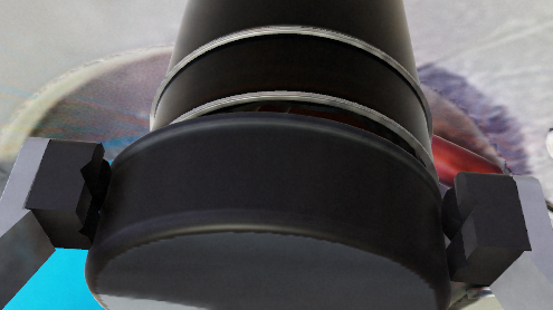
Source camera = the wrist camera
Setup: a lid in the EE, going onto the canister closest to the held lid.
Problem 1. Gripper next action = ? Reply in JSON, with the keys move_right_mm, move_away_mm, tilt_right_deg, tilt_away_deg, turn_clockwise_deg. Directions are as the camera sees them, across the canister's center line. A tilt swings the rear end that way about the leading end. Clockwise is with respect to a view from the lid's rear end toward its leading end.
{"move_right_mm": 4.0, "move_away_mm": 6.3, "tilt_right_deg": -1, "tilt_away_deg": -7, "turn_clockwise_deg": 0}
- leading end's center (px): (269, 214)
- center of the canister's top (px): (285, 204)
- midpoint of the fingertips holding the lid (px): (277, 165)
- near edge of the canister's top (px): (294, 94)
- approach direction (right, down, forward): [0.08, -0.70, 0.71]
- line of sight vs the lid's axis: 62°
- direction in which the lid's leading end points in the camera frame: [0.07, -0.78, 0.63]
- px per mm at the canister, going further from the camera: 2.2
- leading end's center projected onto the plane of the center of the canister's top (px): (271, 188)
